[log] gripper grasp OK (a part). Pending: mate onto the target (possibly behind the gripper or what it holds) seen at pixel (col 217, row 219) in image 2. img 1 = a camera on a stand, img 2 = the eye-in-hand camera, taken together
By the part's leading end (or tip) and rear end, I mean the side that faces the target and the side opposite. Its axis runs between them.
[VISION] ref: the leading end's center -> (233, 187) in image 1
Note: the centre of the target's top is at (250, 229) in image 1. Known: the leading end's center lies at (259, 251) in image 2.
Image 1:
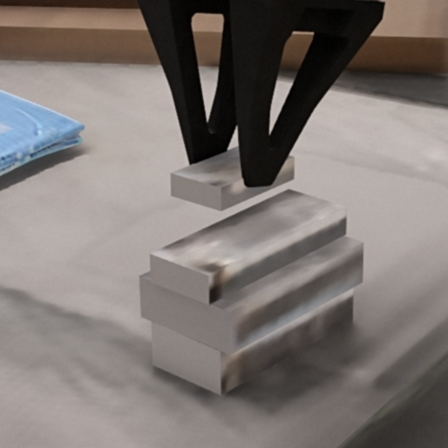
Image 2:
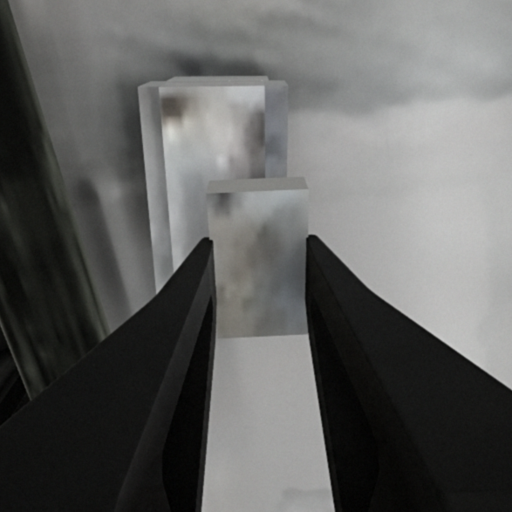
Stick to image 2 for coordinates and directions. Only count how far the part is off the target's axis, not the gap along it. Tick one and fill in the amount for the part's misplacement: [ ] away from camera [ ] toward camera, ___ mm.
Away from camera, 2.9 mm
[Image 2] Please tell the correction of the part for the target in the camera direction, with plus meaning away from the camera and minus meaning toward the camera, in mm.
-2.9 mm
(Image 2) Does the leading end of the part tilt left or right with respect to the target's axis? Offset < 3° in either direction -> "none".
none
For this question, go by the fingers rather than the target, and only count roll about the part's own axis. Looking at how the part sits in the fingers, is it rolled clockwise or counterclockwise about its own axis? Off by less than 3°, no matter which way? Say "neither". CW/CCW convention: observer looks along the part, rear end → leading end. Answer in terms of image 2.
neither
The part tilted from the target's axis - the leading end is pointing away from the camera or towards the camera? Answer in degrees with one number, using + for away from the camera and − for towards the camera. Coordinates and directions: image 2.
-1.5
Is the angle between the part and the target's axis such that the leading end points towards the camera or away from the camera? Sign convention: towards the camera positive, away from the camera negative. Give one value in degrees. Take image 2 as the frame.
1.5
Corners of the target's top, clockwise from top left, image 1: (148, 253), (288, 188), (347, 207), (208, 276)
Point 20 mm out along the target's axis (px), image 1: (250, 180)
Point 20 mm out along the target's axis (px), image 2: (211, 250)
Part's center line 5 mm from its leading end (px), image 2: (259, 260)
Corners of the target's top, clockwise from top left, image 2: (157, 86), (265, 85), (267, 330), (177, 331)
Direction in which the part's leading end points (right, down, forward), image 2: [-0.03, -0.33, 0.94]
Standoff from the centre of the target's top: 12.5 mm
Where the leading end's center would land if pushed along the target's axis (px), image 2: (258, 231)
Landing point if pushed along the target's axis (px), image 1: (233, 217)
